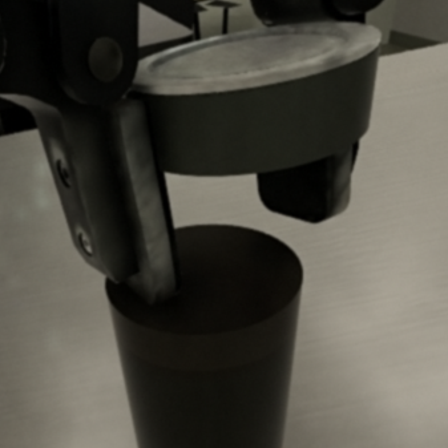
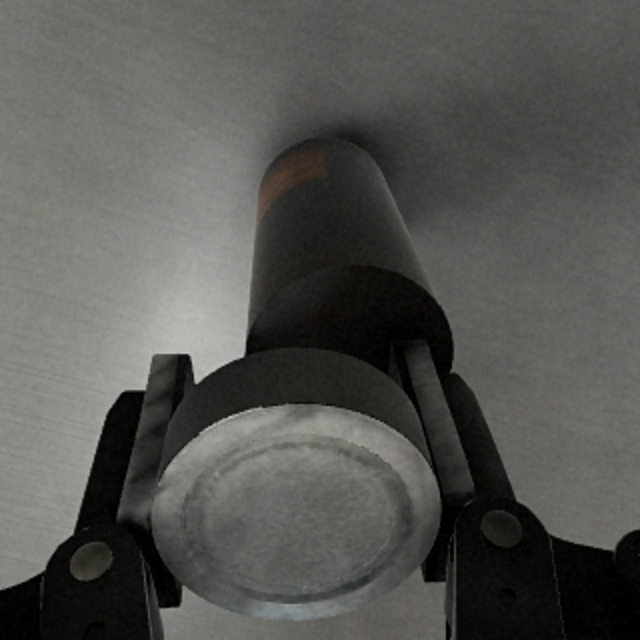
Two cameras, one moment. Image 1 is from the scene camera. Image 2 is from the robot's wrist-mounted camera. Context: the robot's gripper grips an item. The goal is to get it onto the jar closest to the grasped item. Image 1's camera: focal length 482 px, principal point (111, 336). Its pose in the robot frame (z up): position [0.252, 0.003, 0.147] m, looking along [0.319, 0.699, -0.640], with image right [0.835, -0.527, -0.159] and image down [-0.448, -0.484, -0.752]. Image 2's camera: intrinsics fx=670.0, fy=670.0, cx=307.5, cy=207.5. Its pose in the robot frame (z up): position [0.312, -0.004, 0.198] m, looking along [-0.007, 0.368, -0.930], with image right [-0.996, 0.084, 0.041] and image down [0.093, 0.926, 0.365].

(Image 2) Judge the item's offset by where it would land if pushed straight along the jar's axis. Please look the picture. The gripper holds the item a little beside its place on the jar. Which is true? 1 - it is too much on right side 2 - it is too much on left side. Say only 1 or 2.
2
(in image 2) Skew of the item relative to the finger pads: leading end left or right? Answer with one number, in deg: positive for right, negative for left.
0.7
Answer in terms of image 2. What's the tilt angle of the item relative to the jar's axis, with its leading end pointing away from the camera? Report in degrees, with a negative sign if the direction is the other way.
-2.5
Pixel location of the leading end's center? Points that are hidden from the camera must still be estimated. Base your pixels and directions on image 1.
(244, 131)
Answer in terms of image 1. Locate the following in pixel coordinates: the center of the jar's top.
(199, 271)
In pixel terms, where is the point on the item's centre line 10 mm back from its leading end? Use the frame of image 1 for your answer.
(243, 70)
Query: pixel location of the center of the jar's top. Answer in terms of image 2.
(349, 359)
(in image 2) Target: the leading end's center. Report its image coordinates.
(295, 455)
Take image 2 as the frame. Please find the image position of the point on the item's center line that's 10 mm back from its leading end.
(297, 507)
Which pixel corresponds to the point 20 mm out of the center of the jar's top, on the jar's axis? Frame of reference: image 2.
(362, 429)
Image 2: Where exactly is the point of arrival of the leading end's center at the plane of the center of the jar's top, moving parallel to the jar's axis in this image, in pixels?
(292, 361)
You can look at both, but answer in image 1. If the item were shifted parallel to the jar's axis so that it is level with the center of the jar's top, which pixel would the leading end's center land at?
(242, 252)
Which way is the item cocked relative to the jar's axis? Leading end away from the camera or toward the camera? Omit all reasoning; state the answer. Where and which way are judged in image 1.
toward
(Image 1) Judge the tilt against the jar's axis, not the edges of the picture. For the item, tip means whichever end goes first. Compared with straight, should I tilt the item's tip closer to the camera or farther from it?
Farther from the camera.
